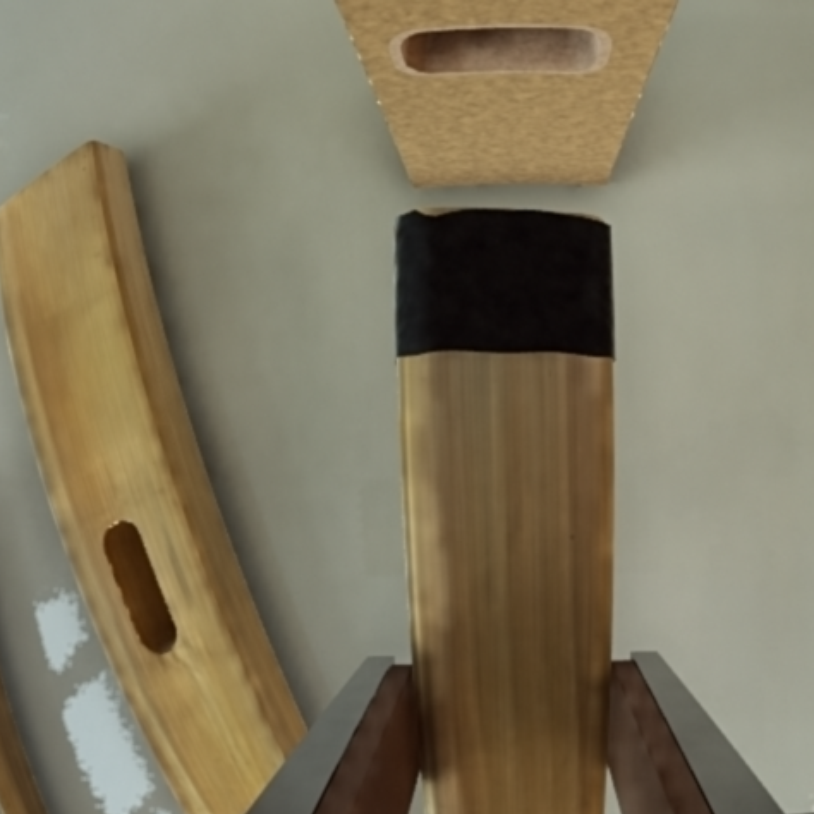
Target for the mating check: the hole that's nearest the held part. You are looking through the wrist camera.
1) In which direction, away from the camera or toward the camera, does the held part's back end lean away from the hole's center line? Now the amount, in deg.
Toward, 1 degree
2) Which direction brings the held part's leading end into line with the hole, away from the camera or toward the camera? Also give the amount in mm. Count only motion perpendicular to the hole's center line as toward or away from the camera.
Away, 4.2 mm
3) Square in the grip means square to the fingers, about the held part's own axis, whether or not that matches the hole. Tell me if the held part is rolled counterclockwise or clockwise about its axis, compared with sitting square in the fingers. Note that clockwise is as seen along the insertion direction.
Clockwise
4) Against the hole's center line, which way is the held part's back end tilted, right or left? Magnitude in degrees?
0 degrees
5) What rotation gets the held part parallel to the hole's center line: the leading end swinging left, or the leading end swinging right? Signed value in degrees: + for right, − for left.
0
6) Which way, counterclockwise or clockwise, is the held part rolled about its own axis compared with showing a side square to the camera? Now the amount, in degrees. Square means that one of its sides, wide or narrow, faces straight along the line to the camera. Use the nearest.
Clockwise, 10 degrees
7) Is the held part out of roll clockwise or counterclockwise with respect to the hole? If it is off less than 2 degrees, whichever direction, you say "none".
Clockwise
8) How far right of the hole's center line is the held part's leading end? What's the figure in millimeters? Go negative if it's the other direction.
-0.1
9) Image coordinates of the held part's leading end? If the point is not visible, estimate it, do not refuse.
(502, 218)
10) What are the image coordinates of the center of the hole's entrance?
(500, 50)
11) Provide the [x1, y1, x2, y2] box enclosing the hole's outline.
[400, 27, 600, 72]
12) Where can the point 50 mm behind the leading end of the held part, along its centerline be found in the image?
(511, 606)
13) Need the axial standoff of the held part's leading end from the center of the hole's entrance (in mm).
30.8 mm
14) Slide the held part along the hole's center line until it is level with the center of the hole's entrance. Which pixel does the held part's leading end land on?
(499, 34)
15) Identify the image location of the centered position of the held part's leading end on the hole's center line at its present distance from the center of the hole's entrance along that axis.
(503, 229)
